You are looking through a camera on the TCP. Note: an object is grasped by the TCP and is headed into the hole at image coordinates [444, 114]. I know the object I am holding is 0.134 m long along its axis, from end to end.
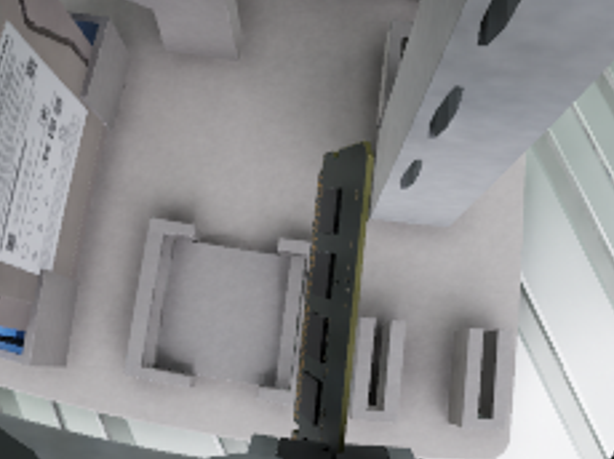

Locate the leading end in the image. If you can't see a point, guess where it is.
(346, 147)
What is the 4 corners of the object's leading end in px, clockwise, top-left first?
(323, 153), (366, 140), (372, 141), (328, 154)
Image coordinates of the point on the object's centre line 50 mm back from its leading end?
(320, 391)
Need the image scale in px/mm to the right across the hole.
4.6
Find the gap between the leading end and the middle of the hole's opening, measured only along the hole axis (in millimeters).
11.3 mm
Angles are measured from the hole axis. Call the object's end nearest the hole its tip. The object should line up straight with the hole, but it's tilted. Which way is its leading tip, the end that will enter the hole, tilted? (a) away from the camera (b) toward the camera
b
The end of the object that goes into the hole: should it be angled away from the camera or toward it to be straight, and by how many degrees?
Away from the camera, 9°
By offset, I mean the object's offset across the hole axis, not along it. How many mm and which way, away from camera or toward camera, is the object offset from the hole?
5.8 mm toward the camera.
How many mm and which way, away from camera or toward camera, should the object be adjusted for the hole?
5.8 mm away from the camera.
